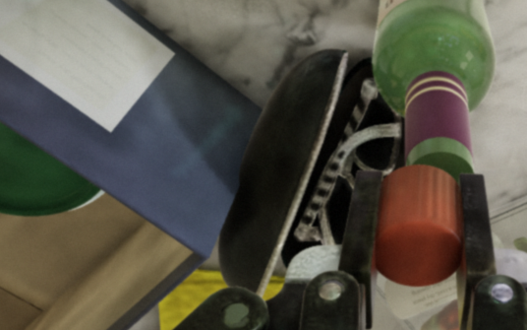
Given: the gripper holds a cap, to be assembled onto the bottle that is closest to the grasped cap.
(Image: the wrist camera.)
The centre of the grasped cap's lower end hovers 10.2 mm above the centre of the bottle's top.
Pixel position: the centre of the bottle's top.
x=440, y=180
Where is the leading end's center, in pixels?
x=419, y=198
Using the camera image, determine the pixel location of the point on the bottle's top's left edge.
x=405, y=181
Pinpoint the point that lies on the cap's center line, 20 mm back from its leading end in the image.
x=417, y=250
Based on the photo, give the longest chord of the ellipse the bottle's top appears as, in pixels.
69 px
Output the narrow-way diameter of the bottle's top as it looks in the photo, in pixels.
55 px
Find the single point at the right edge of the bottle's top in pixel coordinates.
x=475, y=179
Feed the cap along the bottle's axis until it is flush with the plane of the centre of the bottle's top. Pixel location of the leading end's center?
x=419, y=175
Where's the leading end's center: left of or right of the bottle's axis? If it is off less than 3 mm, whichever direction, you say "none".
Left
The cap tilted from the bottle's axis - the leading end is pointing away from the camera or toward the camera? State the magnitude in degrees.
Toward, 1 degree
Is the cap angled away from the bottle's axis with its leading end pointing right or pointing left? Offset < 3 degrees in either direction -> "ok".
ok
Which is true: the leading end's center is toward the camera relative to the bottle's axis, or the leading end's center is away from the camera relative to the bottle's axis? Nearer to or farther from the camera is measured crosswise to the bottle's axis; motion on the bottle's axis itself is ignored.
Toward
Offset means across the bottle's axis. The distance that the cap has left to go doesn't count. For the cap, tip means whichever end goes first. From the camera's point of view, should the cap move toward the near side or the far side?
Toward the far side.
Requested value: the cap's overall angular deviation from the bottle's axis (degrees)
2 degrees
